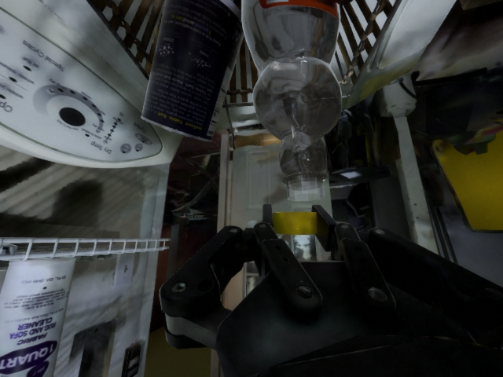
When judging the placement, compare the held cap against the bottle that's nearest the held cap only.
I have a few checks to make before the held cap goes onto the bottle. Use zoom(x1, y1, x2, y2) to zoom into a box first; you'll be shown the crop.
zoom(260, 170, 360, 270)
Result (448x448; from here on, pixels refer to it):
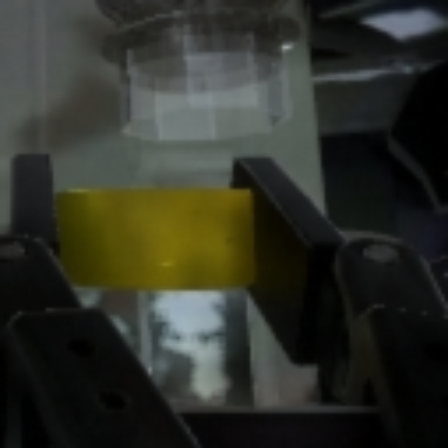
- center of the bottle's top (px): (204, 126)
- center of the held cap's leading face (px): (150, 192)
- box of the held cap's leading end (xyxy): [54, 187, 251, 195]
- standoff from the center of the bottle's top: 0.0107 m
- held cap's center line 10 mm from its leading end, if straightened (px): (154, 248)
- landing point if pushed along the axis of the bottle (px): (147, 134)

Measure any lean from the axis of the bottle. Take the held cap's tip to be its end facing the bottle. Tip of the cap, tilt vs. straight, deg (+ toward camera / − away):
6°

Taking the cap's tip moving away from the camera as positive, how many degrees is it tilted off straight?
-6°

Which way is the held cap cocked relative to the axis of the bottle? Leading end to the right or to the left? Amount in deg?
1 deg right

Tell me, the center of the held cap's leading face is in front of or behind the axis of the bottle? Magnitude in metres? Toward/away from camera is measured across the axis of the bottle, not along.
Hard to tell from this view: probably between 0.0000 m and 0.0120 m behind. A closer look or another angle would help.
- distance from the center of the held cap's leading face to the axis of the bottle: 0.0108 m
